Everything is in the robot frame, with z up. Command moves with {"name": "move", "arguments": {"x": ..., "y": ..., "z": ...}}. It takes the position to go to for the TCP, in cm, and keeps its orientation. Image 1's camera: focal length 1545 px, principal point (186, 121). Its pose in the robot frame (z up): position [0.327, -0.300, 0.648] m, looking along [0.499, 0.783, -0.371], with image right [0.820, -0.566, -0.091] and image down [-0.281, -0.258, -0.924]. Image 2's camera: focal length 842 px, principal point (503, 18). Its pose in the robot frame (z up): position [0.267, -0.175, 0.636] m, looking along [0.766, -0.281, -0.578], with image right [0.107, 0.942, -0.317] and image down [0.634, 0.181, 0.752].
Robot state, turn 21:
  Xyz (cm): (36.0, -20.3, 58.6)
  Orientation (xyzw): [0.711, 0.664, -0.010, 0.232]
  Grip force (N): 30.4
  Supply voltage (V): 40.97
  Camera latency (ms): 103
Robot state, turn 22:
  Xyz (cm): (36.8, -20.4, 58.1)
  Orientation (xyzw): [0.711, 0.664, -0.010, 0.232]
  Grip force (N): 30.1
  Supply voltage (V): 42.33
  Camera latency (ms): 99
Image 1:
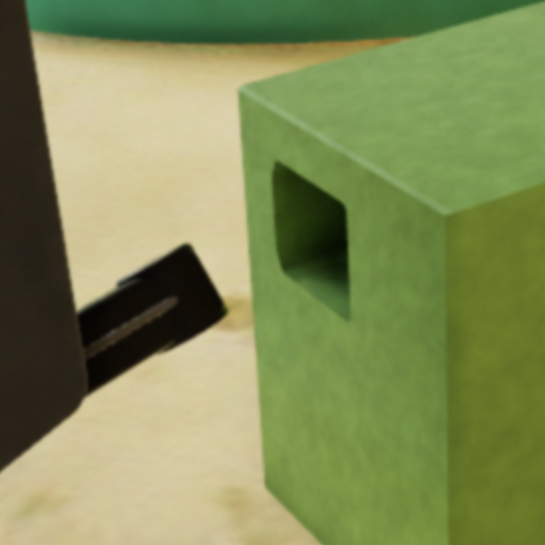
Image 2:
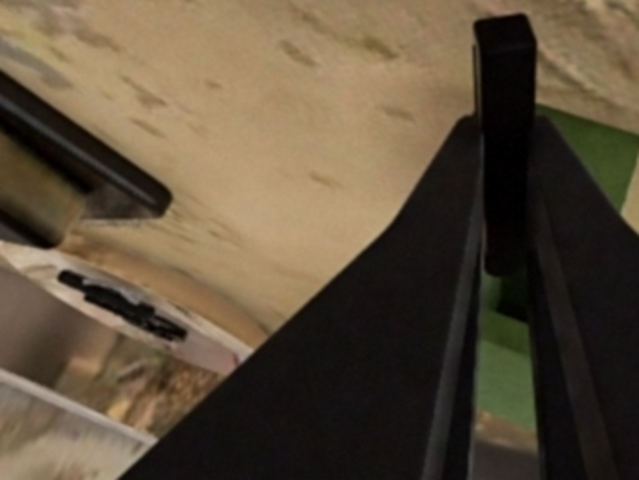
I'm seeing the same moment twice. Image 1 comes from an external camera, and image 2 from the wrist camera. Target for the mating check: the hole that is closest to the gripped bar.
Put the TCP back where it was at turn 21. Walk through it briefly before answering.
Now at (36.8, -20.4, 58.1)
Move by (-0.8, 0.1, 0.5)
x: 36.8 - 0.8 = 36.0
y: -20.4 + 0.1 = -20.3
z: 58.1 + 0.5 = 58.6
Answer: {"name": "move", "arguments": {"x": 36.0, "y": -20.3, "z": 58.6}}

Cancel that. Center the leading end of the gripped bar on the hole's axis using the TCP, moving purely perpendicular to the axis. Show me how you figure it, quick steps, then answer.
Now at (36.8, -20.4, 58.1)
Move by (0.0, 0.3, -0.1)
x: 36.8 + 0.0 = 36.8
y: -20.4 + 0.3 = -20.1
z: 58.1 - 0.1 = 58.0
Answer: {"name": "move", "arguments": {"x": 36.8, "y": -20.1, "z": 58.0}}
